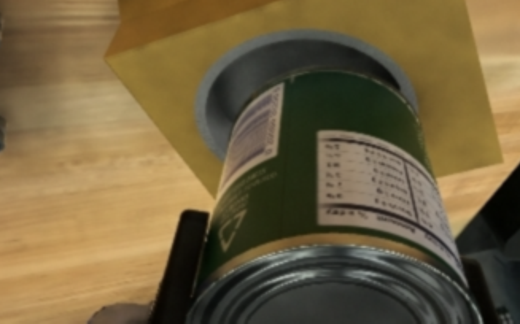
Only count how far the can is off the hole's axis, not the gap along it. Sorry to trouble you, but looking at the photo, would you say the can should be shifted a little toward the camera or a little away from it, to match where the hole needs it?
toward
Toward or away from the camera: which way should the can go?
Toward the camera
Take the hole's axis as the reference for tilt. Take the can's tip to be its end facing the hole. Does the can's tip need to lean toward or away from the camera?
It needs to lean toward the camera.
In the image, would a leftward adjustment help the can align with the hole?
Yes
